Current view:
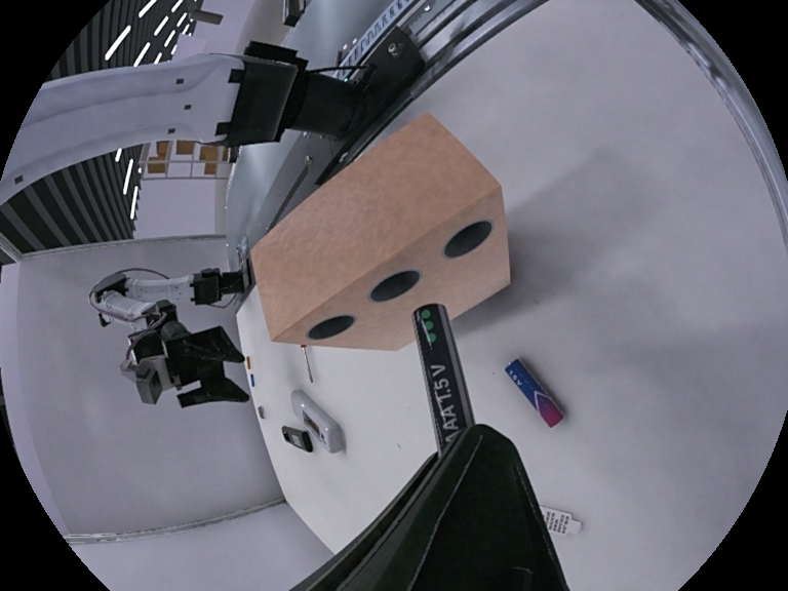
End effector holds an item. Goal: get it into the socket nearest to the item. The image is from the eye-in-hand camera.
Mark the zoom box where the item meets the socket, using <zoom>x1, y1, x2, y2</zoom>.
<zoom>230, 190, 500, 460</zoom>
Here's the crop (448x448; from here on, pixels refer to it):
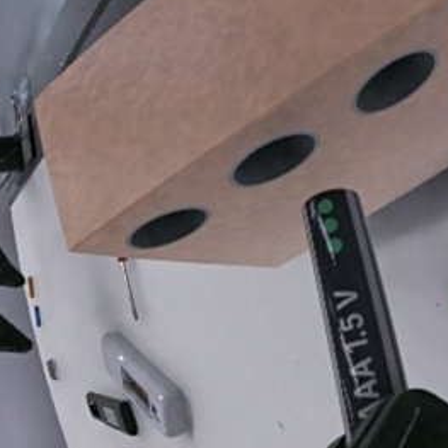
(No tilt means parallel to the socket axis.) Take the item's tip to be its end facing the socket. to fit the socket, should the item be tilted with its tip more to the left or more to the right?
left
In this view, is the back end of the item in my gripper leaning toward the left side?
Yes
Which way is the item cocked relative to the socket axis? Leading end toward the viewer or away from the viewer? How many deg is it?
14 degrees away
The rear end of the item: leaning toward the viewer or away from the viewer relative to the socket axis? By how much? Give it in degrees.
14 degrees toward
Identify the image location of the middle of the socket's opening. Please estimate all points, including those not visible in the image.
(275, 160)
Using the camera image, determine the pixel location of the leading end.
(330, 202)
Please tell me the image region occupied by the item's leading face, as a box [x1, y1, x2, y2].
[301, 185, 359, 217]
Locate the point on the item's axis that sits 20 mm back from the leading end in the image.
(356, 312)
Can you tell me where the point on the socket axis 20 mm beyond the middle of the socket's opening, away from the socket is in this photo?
(325, 259)
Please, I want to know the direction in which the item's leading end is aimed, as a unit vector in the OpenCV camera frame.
[-0.14, -0.82, 0.55]
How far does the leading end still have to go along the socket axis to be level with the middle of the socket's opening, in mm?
11.5 mm
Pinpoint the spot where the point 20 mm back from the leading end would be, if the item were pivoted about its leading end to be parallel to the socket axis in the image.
(385, 306)
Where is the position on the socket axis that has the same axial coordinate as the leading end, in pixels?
(302, 216)
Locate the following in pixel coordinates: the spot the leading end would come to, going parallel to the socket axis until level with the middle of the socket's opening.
(301, 147)
